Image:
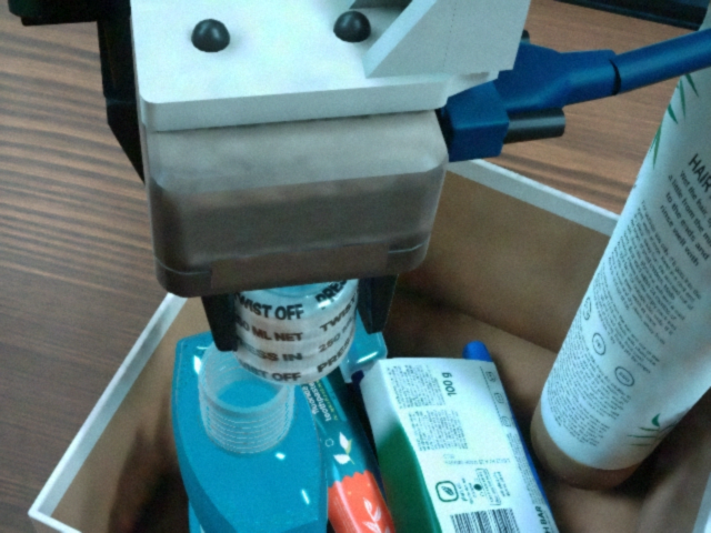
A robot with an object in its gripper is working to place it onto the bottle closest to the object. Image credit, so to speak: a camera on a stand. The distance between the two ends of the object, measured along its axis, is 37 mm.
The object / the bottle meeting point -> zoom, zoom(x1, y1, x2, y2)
zoom(160, 230, 430, 500)
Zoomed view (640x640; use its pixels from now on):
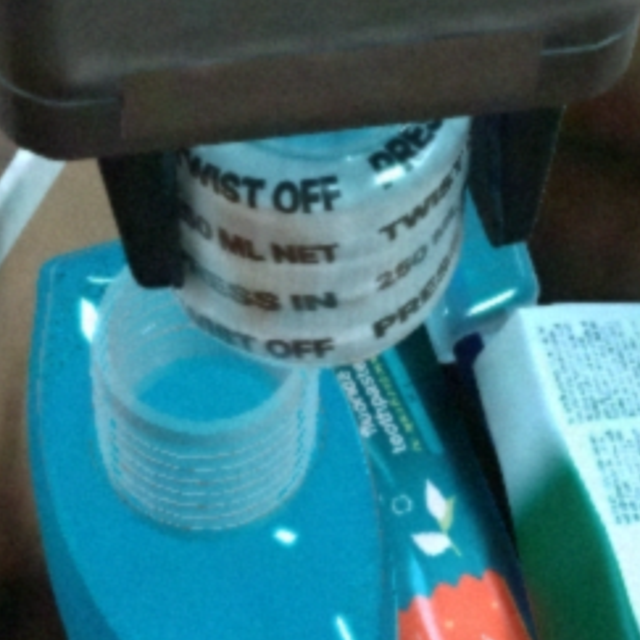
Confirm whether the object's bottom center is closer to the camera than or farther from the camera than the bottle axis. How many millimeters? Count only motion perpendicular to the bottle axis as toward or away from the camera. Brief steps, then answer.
Bottom at [307, 245], bottle at [204, 332]
Gap along the axis ≈ 2.8 mm
Pushed straight on, it lands at [306, 258]
Its miss has a component of 75.0 px farther from the camera
Scale that way ≈ 8.3 px/mm
Offset = 75.0 / 8.3 = 9.0 mm
Answer: 9.0 mm farther
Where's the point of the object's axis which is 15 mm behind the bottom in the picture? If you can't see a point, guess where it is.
[311, 174]
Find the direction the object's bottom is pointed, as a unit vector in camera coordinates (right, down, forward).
[-0.08, 0.53, 0.84]
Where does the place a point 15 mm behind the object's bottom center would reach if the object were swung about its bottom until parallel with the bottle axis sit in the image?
[311, 174]
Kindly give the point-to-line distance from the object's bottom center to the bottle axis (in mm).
14.0
